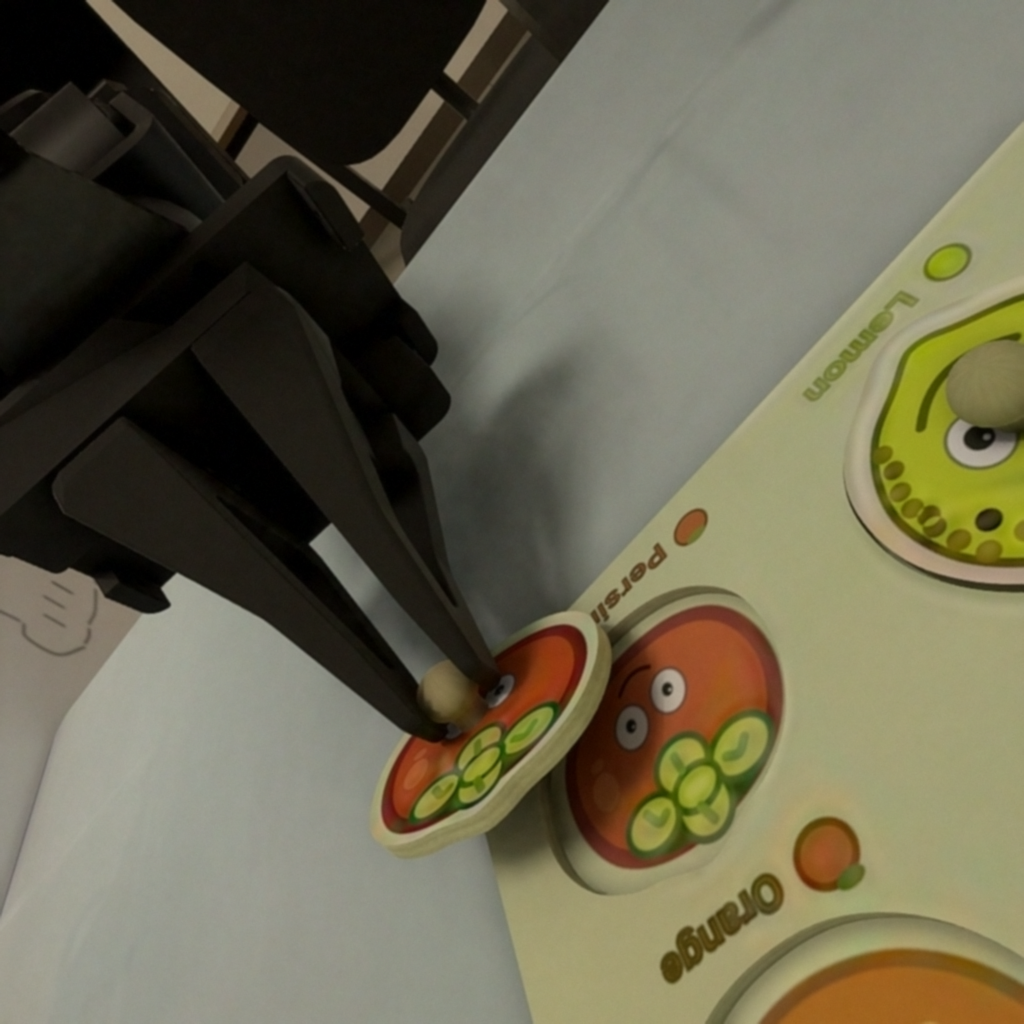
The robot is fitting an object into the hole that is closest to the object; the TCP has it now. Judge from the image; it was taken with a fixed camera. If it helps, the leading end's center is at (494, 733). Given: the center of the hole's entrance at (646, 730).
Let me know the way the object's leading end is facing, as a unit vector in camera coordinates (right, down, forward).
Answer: [0.65, 0.71, 0.26]
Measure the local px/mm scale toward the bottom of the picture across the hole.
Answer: 6.0
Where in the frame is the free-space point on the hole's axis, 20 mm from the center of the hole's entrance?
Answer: (562, 692)
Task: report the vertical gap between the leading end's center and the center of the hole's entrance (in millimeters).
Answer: 13.5 mm
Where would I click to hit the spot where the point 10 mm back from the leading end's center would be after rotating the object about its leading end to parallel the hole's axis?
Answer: (451, 716)
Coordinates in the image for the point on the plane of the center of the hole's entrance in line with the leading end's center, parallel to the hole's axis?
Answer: (548, 754)
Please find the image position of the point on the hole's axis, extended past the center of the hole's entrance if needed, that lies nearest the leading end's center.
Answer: (591, 705)
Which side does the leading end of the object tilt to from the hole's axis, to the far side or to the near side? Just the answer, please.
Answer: near side
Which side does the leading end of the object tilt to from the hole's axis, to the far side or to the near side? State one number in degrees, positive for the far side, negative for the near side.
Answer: -10
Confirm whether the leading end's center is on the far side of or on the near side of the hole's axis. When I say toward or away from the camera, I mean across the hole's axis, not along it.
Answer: far side
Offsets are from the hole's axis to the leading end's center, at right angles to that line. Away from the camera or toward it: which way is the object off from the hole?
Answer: away
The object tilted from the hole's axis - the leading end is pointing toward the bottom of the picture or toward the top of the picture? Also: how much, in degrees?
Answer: down, 20°
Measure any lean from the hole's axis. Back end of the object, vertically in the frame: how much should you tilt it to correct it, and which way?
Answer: 20°, down
